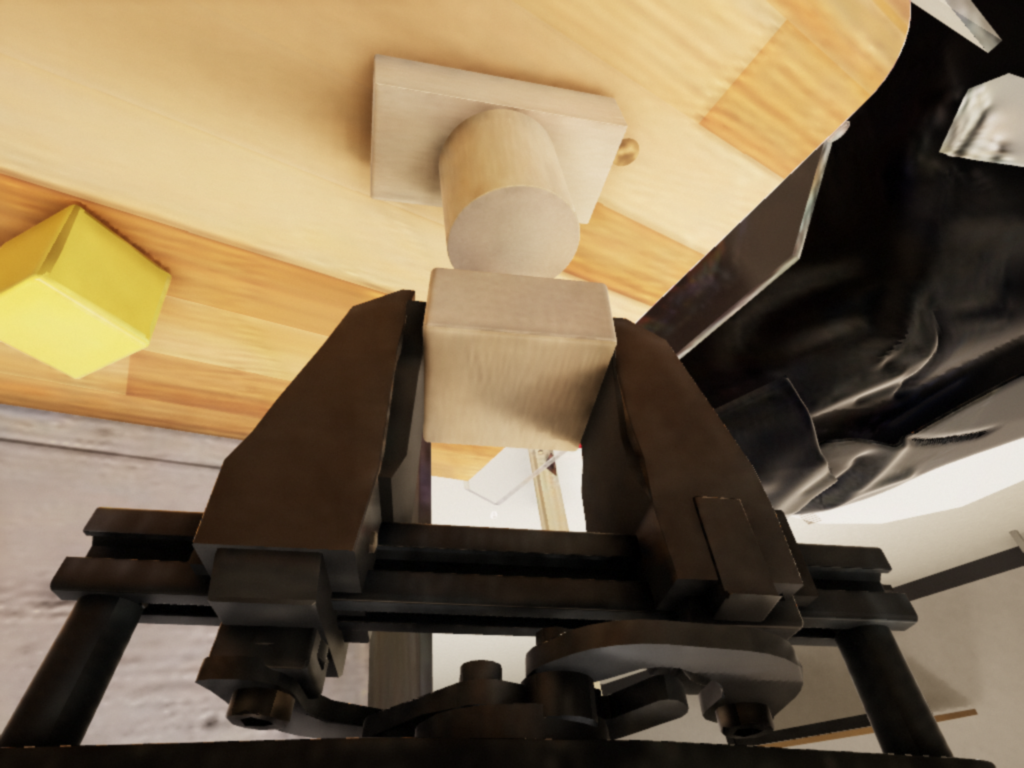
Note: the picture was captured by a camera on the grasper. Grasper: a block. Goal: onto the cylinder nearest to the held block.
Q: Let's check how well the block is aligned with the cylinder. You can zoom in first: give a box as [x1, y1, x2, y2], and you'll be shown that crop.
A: [280, 160, 640, 520]
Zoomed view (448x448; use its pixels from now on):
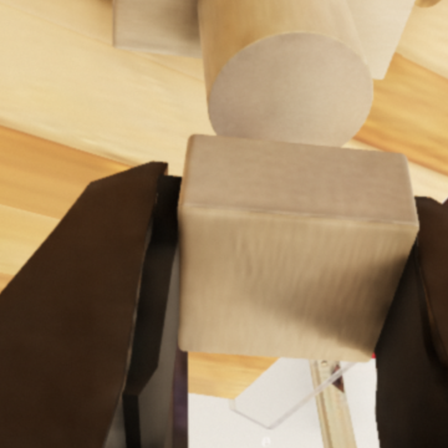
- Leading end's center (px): (286, 222)
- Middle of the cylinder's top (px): (291, 106)
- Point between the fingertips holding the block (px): (286, 245)
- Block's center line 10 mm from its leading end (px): (286, 271)
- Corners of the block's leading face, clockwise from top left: (188, 130), (408, 150), (363, 294), (186, 281)
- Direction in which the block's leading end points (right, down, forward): [-0.01, -0.75, 0.66]
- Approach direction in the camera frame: [-0.14, -0.80, 0.59]
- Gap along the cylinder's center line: 26.8 mm
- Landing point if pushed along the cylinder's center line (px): (265, 107)
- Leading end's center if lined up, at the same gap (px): (316, 220)

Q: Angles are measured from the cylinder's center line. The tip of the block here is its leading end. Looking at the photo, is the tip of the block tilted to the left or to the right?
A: To the right.

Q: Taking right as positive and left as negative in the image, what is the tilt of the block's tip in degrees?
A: 7°

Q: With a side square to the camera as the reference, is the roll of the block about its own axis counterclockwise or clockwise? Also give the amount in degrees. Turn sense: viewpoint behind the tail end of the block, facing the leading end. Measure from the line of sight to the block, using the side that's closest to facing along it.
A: Clockwise, 7 degrees

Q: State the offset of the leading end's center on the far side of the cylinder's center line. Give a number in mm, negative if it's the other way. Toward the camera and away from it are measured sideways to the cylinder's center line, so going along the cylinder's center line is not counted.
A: -0.8

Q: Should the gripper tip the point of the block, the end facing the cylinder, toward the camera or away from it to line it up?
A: Toward the camera

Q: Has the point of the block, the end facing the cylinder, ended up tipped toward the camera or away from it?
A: Away from it

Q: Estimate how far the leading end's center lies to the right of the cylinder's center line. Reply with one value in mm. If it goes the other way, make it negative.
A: -4.4

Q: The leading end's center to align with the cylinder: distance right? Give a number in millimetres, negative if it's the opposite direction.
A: +4.4
